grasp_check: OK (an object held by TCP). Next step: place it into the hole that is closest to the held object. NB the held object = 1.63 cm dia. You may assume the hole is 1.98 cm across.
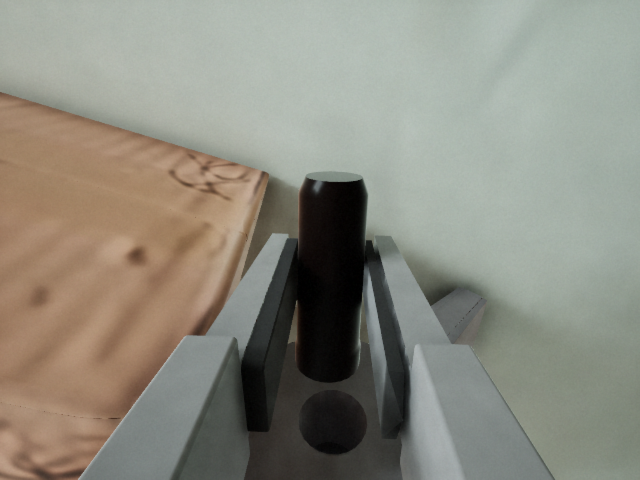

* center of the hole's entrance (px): [332, 419]
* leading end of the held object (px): [327, 359]
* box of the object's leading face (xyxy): [295, 339, 359, 382]
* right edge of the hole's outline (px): [367, 421]
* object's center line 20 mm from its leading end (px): [329, 290]
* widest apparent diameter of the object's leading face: 64 px
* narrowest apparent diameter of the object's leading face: 43 px
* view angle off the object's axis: 50°
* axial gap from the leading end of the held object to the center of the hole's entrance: 24 mm
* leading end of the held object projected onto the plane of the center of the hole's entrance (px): [325, 418]
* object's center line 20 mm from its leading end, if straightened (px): [329, 296]

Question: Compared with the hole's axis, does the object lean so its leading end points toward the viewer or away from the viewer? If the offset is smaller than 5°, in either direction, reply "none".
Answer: toward

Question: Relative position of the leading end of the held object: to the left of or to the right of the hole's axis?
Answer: left
